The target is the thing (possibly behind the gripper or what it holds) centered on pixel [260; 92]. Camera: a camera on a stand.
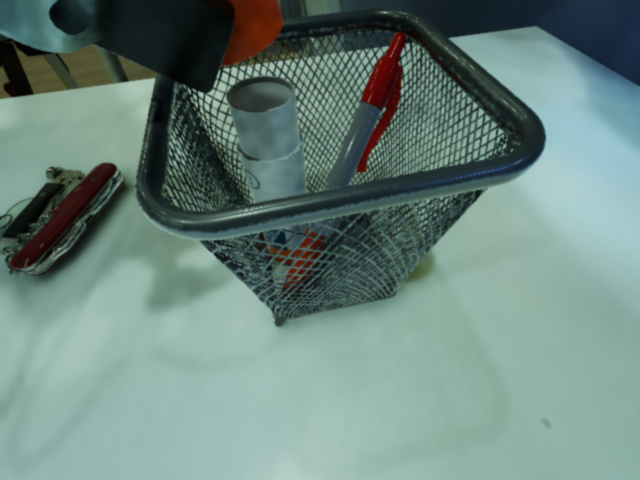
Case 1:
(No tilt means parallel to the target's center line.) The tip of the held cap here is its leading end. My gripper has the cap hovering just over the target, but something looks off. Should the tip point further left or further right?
Further left.
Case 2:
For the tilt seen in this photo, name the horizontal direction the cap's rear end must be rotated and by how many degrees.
Right, 12.6°
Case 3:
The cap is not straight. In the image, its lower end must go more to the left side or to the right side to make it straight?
left
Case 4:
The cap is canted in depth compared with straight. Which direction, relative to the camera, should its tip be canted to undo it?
Toward the camera
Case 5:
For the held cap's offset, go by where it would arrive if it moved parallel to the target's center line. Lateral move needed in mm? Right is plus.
3 mm
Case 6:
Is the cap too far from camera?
No
